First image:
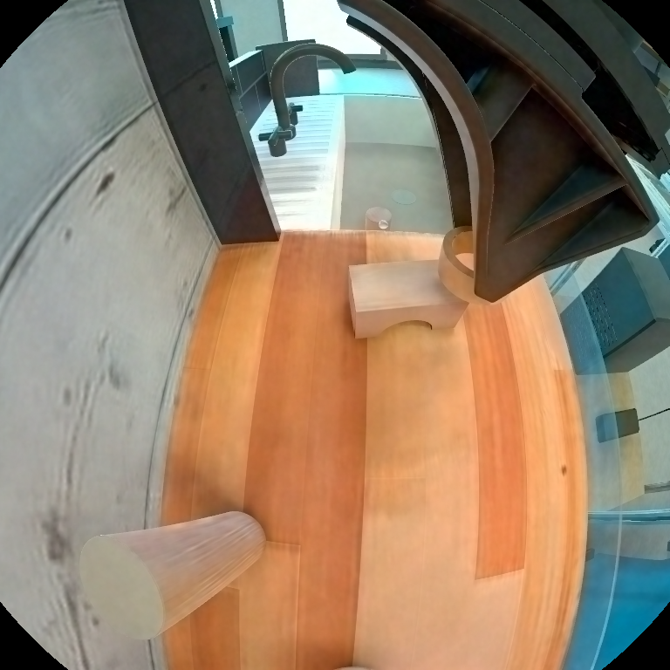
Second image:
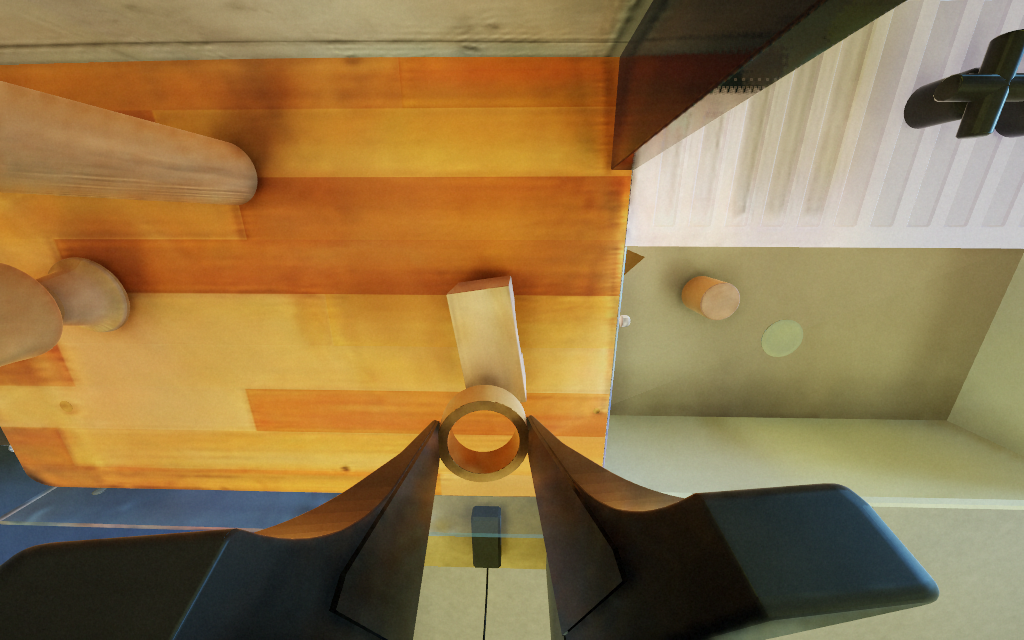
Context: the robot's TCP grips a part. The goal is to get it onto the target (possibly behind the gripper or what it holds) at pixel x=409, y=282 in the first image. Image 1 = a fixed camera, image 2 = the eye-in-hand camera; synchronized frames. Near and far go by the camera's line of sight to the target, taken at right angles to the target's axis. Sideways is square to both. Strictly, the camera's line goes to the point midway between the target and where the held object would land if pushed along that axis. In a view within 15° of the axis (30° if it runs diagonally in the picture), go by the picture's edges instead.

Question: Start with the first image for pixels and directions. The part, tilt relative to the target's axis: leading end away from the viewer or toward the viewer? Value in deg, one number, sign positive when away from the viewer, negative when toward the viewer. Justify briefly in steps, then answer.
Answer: If it were straight, the part would be seen about 45° from end-on
It's seen about 48° from end-on
Its rear end leans 48 - 45 = 3° away from the viewer, so its leading end points toward the viewer
=> -3

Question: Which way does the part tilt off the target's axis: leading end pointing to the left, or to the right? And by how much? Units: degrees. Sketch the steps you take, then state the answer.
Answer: Leading end at (475, 274)
10 mm back along its center line: (480, 259)
If it were straight, that would be at (482, 261)
The difference has a component of 1.9 px to the left
At about 2.08 px/mm, that's 1.9 / 2.08 = 0.9 mm
Its rear end leans asin(0.9 / 10) = 5° that way, so its leading end points to the right
=> Right, 5 degrees
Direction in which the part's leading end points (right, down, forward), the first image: [0.10, 0.53, 0.84]
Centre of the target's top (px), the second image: (488, 351)
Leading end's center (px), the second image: (484, 423)
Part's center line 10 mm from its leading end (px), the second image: (483, 435)
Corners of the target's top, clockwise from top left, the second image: (445, 294), (509, 285), (526, 402), (469, 409)
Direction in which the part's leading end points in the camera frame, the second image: [-0.07, -0.24, 0.97]
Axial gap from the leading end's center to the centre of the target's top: 11.7 mm
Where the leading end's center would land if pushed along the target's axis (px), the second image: (486, 409)
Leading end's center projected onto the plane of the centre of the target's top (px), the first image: (468, 287)
